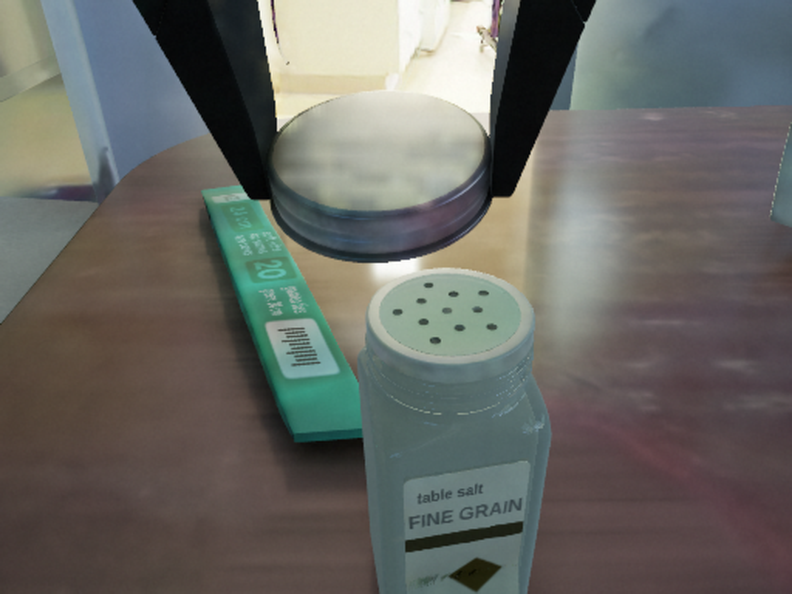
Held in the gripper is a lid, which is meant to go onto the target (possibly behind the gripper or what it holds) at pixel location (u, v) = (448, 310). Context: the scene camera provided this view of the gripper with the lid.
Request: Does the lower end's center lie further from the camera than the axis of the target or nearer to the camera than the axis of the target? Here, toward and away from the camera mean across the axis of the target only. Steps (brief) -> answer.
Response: Lower end at (381, 189), target at (448, 310)
Gap along the axis ≈ 31.9 mm
Pushed straight on, it lands at (386, 318)
Its miss has a component of 7.0 px nearer to the camera
Scale that way ≈ 2.52 px/mm
Offset = 7.0 / 2.52 = 2.8 mm
So: nearer
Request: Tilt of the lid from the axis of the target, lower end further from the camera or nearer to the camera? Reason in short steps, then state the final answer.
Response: If it were straight, the lid would be seen about 65° from end-on
It's seen about 53° from end-on
Its back end leans 65 - 53 = 12° nearer to the camera, so its lower end points further from the camera
So: further
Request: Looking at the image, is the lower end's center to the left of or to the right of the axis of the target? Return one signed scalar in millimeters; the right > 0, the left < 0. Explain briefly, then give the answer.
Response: Lower end at (381, 189), target at (448, 310)
Gap along the axis ≈ 31.9 mm
Pushed straight on, it lands at (386, 318)
Its miss has a component of 62.1 px to the left
Scale that way ≈ 4.36 px/mm
Offset = 62.1 / 4.36 = 14.2 mm
So: -14.2
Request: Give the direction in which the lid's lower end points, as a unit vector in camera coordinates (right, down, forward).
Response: [0.04, 0.70, 0.72]
